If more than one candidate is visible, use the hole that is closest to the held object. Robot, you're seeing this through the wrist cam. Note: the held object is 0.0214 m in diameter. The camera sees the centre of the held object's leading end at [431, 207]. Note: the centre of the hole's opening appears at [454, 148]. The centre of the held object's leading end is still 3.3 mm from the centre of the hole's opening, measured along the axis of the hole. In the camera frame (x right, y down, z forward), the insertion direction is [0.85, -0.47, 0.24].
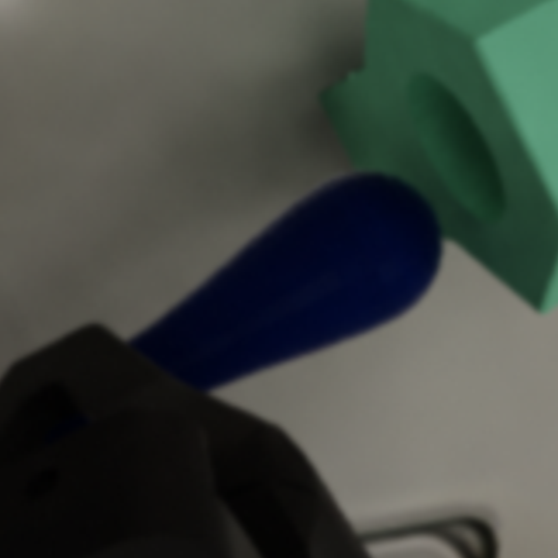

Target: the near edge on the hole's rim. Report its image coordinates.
[480, 132]
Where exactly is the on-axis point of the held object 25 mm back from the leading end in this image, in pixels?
[276, 299]
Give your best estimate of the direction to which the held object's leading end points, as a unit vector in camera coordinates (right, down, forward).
[0.86, -0.51, 0.03]
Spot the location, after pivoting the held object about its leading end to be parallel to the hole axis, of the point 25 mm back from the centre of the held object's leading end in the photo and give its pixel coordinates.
[277, 295]
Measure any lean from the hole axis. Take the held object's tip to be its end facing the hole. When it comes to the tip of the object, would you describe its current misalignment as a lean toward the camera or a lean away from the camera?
Toward
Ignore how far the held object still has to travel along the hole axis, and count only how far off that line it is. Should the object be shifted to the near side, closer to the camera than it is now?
Yes
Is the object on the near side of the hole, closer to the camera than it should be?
No
